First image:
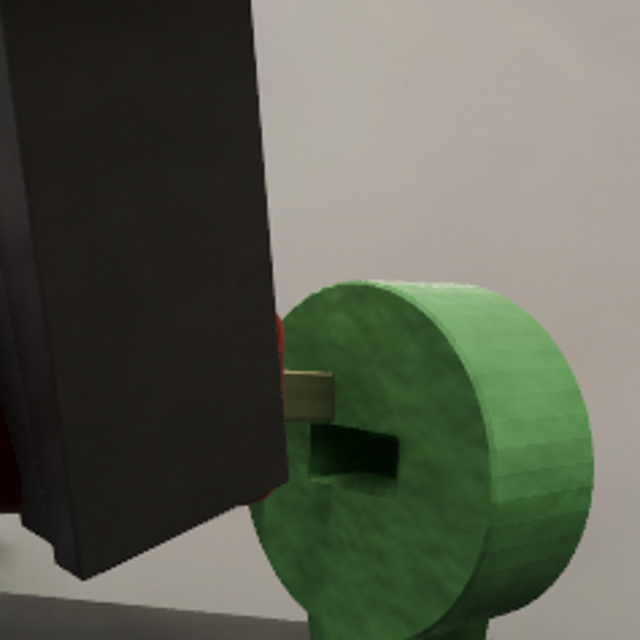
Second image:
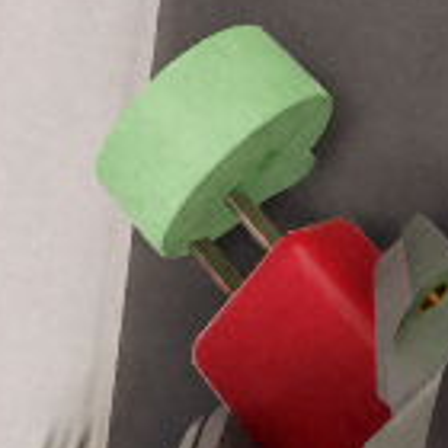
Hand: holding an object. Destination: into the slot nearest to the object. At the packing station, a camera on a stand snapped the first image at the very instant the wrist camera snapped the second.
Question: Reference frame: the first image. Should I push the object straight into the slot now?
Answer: No. Swing the object's tail end 4.0° down in the image, pivoting on its leading end. Twist it 10.3° clockwise, as seen from its tail end. Shift the object 7.8 mm down in the image and 6.9 mm closer to the camera. Then push it straight in.

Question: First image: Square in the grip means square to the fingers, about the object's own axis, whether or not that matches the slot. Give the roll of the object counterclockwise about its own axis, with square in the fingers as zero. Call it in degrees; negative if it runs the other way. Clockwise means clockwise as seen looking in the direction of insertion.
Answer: 15.5
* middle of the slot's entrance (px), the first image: [352, 458]
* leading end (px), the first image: [298, 401]
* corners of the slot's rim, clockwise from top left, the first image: [310, 419], [399, 436], [397, 501], [308, 479]
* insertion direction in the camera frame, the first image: [0.73, 0.07, 0.68]
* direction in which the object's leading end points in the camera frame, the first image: [0.73, 0.14, 0.67]
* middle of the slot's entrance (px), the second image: [249, 179]
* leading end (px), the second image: [214, 218]
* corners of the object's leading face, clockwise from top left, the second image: [225, 194], [244, 190], [204, 241], [184, 246]
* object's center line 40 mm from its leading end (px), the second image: [359, 388]
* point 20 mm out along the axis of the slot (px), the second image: [321, 255]
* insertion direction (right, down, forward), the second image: [-0.65, -0.69, 0.32]
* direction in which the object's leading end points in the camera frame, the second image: [-0.62, -0.69, 0.38]
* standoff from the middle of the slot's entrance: 1.8 mm
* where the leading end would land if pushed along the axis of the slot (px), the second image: [208, 211]
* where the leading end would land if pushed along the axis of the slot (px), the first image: [309, 400]

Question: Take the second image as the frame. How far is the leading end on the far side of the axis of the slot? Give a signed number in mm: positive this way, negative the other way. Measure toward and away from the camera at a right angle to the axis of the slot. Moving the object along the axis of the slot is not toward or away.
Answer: -3.2

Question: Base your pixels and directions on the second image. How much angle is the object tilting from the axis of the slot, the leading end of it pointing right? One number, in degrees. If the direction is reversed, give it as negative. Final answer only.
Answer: 1.5

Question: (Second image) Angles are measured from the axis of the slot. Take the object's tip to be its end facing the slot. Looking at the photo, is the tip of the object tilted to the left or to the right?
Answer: To the right.
